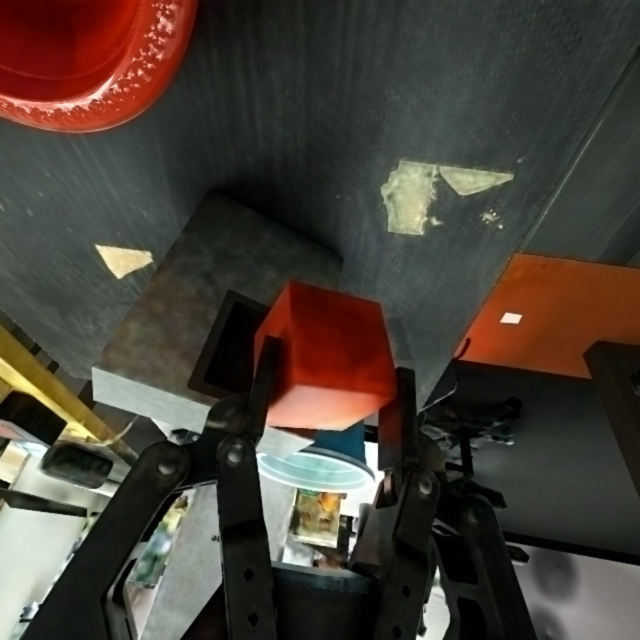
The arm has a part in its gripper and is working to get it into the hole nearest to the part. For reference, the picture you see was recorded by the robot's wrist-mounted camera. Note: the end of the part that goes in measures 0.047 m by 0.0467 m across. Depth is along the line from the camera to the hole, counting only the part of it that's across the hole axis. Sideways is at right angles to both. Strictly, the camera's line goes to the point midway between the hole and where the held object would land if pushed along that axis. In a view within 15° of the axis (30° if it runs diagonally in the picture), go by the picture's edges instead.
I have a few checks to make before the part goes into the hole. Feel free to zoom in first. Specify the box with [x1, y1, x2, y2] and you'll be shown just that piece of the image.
[130, 220, 460, 550]
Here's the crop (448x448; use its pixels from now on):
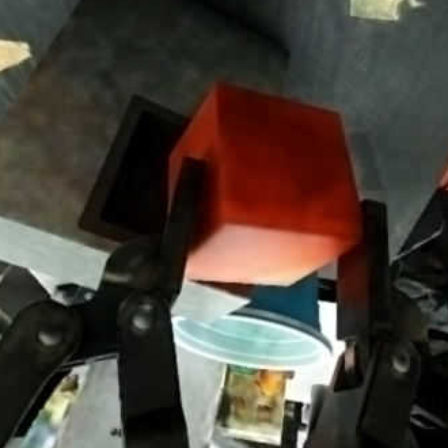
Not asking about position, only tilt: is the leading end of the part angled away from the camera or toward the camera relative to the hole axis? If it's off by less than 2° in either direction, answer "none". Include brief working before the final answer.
Leading end at [227, 220]
30 mm back along its center line: [265, 184]
If it were straight, that would be at [266, 186]
The difference has a component of 0.6 px away from the camera
At about 2.38 px/mm, that's 0.6 / 2.38 = 0.3 mm
Its tail end leans asin(0.3 / 30) = 1° that way, so its leading end points toward the camera
So: none
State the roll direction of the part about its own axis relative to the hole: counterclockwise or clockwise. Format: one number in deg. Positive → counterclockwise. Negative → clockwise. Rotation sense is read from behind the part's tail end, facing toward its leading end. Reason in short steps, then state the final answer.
Across its leading end, its midline runs from [166, 212] to [281, 227]
Matched to the hole, that would run from [169, 198] to [281, 241]
So it's rolled about 14° counterclockwise
So: 14
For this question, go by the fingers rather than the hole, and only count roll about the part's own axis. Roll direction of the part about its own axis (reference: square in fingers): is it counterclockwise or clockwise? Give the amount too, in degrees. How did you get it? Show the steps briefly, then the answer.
Across its leading end, its midline runs from [166, 212] to [281, 227]
Square in the fingers, that would run from [168, 201] to [282, 237]
So it's rolled about 11° counterclockwise
So: Counterclockwise, 11°
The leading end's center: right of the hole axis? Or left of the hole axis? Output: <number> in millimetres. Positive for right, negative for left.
21.2
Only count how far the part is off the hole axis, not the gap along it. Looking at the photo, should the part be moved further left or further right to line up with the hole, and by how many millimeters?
Further left, 21.2 mm
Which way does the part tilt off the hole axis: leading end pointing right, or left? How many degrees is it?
Right, 1°
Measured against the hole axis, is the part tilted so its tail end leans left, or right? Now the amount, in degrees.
Left, 1°
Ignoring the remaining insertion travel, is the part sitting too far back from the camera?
No.
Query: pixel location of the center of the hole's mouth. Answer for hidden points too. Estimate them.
[185, 184]
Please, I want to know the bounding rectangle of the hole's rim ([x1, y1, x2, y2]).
[97, 109, 252, 267]
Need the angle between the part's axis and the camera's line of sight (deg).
34°
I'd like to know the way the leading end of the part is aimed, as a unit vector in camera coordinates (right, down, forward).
[-0.46, 0.52, 0.72]
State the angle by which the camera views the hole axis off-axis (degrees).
33°
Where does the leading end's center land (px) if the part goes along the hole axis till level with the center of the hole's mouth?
[220, 227]
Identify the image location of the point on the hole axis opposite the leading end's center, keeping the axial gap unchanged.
[191, 176]
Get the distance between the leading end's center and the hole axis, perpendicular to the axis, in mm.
21.4 mm
